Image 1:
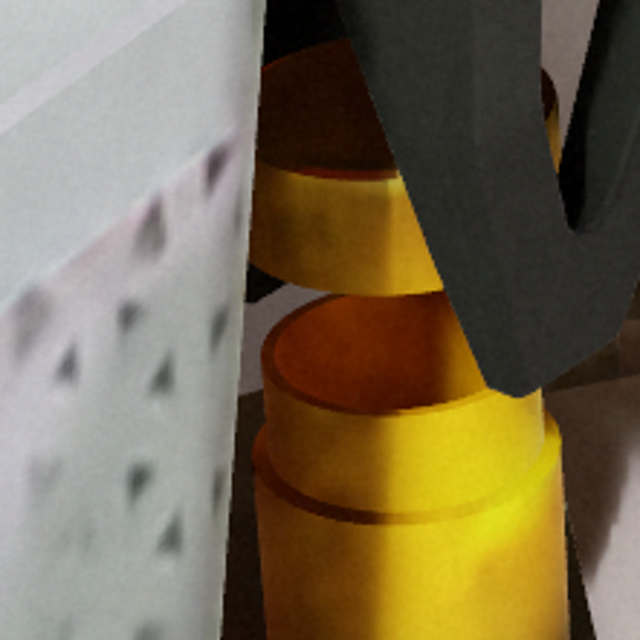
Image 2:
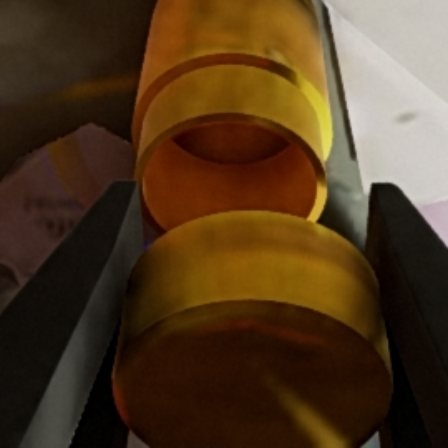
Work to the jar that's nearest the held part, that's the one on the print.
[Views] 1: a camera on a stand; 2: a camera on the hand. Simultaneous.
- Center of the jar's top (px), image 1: (399, 347)
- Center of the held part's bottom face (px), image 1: (397, 215)
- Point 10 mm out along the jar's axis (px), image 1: (392, 248)
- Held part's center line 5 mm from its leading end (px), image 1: (393, 164)
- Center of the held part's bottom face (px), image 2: (252, 304)
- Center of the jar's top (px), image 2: (229, 189)
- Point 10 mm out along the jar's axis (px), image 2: (227, 252)
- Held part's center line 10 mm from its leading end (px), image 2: (251, 388)
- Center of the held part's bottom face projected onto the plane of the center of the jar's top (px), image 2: (252, 203)
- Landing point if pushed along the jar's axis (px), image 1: (406, 367)
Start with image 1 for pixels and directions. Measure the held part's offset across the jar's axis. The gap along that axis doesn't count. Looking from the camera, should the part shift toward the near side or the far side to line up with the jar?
Far side
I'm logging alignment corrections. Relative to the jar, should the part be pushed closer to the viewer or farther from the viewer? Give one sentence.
It should be pushed farther from the viewer.
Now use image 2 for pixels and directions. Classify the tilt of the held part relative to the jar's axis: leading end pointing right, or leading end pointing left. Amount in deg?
Right, 0.3 degrees
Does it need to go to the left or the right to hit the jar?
left
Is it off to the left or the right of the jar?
right
